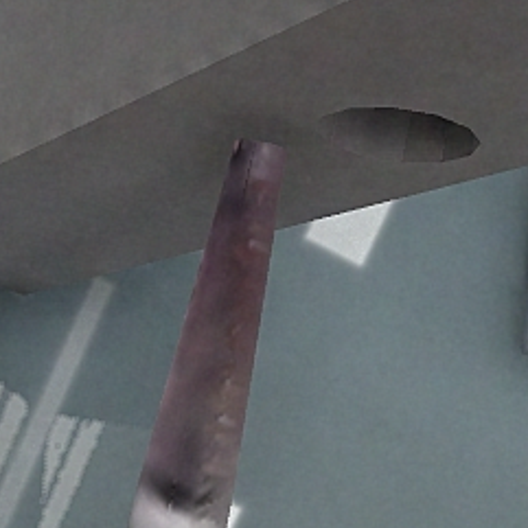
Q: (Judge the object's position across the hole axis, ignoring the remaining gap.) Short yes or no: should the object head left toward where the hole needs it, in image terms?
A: No
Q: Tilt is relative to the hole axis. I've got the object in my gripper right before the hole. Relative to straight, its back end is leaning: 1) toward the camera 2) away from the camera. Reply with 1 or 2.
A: 2
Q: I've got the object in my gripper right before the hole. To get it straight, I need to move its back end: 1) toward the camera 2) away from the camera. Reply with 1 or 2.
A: 1
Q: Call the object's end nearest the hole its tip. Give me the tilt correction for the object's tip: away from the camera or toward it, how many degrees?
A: Away from the camera, 8°
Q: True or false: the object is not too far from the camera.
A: False
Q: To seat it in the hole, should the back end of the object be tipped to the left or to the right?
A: right
